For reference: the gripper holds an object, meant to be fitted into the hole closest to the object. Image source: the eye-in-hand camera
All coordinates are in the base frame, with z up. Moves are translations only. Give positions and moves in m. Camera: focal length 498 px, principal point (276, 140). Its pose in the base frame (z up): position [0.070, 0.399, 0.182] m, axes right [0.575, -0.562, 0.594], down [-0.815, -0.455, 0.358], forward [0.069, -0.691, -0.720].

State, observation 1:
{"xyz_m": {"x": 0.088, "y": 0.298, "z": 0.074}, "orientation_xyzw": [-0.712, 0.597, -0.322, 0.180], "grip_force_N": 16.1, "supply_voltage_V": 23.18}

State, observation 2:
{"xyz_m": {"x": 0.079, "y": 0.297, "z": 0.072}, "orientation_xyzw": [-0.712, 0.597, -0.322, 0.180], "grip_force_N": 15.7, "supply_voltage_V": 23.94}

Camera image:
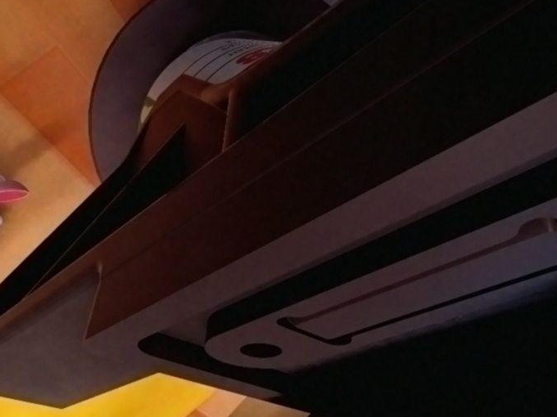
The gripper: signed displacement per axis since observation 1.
{"x": -0.009, "y": -0.001, "z": -0.002}

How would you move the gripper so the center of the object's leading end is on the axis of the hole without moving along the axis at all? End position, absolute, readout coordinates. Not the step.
{"x": 0.084, "y": 0.293, "z": 0.074}
